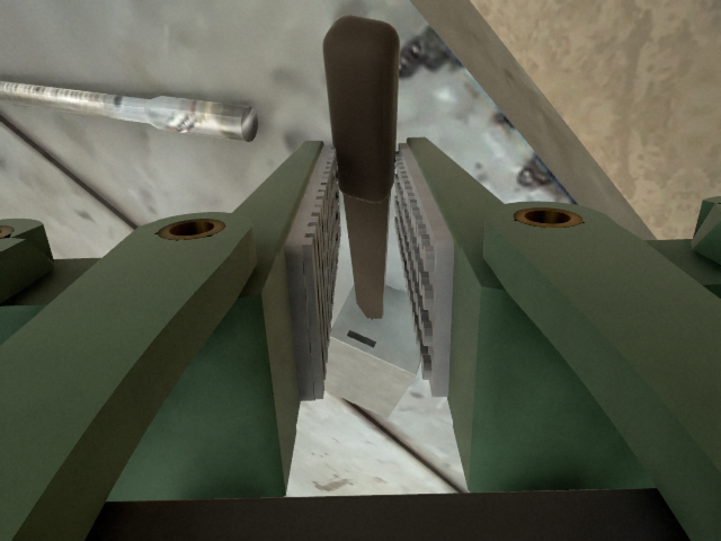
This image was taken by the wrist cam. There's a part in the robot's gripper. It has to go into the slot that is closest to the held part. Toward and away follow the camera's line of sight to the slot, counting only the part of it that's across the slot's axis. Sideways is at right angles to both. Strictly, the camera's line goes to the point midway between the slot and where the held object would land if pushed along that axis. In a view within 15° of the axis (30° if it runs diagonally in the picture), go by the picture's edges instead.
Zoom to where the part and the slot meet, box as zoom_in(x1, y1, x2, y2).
zoom_in(310, 250, 440, 380)
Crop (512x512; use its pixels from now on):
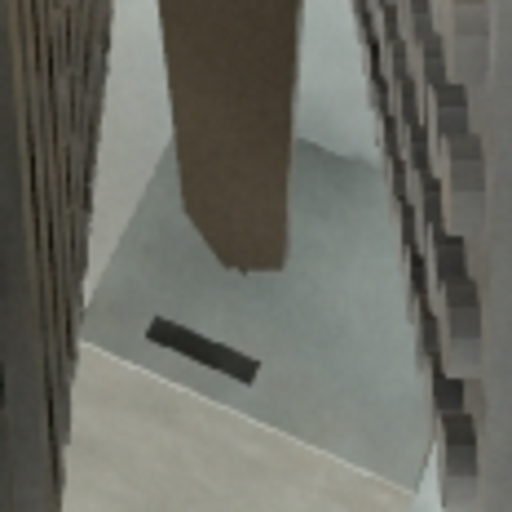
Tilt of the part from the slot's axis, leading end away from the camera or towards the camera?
away
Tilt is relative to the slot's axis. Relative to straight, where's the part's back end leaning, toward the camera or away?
It's leaning toward the camera.
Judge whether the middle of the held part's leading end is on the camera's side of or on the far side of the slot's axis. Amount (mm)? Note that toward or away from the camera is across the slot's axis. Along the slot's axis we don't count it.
camera's side, 1 mm
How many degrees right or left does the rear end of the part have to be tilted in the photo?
11° right.
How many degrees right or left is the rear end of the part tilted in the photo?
11° left.
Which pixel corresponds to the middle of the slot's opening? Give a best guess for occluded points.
[202, 349]
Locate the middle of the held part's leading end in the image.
[236, 265]
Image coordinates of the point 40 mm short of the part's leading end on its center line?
[228, 50]
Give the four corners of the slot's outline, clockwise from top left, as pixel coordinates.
[154, 313], [261, 362], [251, 386], [143, 337]
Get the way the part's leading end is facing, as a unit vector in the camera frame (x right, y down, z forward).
[0.03, 0.51, 0.86]
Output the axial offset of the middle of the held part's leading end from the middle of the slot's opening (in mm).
16 mm
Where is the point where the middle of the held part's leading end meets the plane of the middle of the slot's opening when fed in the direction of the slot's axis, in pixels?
[197, 353]
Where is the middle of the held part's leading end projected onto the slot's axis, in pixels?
[242, 261]
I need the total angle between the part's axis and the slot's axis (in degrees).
18 degrees
